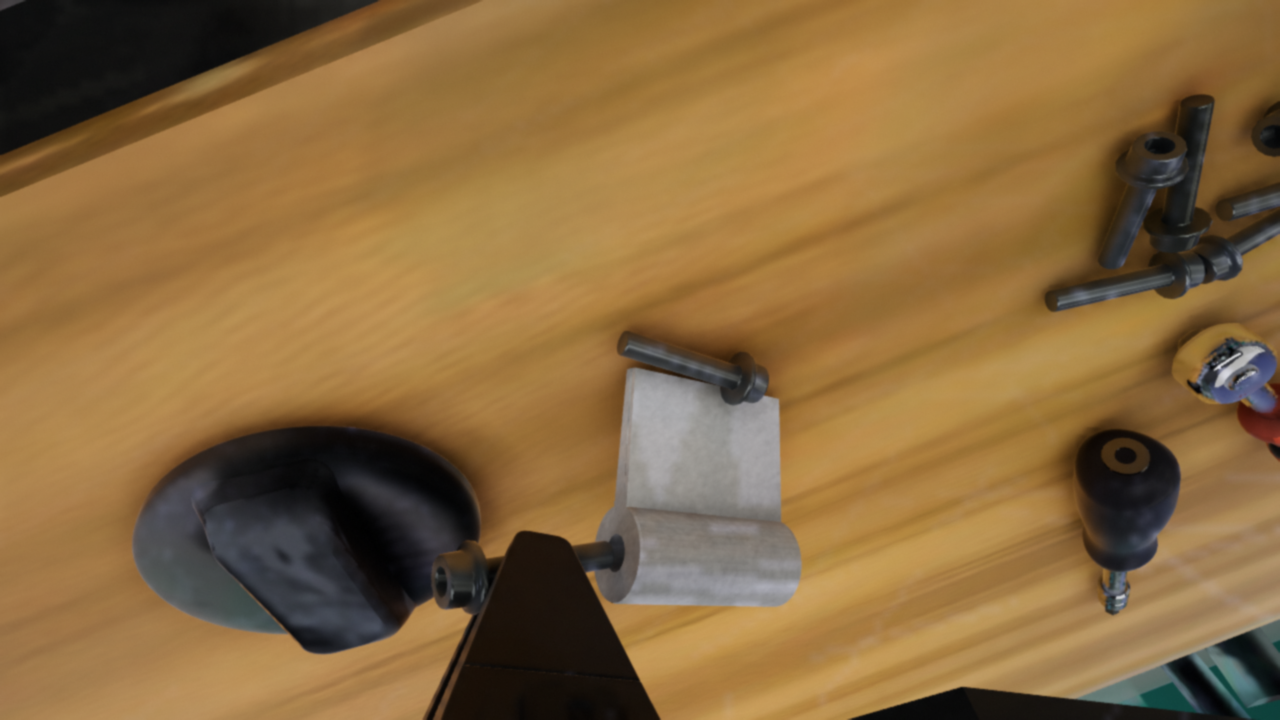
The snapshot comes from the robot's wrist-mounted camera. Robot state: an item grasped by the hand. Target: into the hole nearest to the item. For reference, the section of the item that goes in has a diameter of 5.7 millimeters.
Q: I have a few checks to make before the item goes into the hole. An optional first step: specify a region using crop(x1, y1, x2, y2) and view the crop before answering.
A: crop(550, 500, 650, 600)
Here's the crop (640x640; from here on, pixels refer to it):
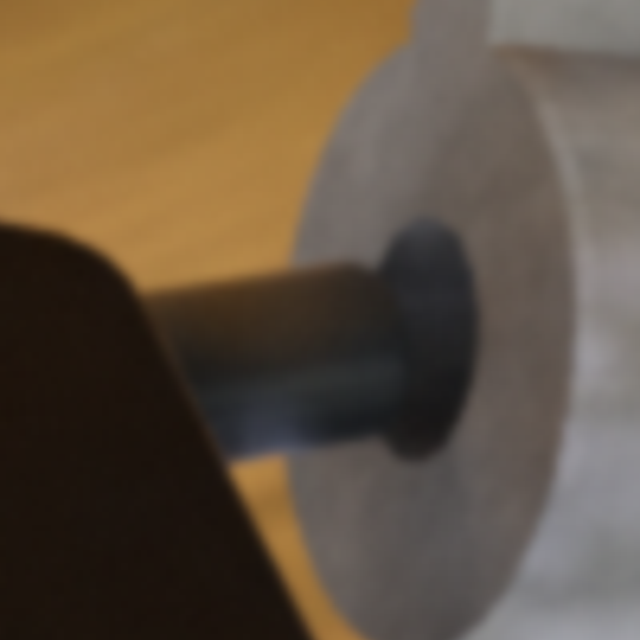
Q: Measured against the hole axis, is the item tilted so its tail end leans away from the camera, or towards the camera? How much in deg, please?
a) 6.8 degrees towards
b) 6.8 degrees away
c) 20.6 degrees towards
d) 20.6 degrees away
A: a
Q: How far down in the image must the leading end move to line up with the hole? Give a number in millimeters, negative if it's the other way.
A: -0.4
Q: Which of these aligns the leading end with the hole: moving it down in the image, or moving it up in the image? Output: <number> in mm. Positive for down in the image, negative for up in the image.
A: -0.4
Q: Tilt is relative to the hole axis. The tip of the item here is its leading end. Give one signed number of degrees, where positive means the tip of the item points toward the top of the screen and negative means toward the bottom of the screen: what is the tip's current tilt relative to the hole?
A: 10.1
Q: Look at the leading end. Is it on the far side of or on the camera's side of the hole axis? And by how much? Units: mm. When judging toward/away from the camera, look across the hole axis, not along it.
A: 0.1 mm to the camera's side
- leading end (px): [365, 347]
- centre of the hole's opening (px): [419, 338]
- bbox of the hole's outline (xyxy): [361, 217, 479, 462]
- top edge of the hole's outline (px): [427, 215]
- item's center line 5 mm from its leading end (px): [239, 368]
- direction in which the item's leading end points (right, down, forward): [0.78, 0.04, 0.62]
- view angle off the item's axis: 55.3 degrees
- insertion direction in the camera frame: [0.85, 0.19, 0.48]
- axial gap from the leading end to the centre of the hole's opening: 2.1 mm
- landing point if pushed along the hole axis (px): [419, 350]
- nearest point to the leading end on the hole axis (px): [364, 335]
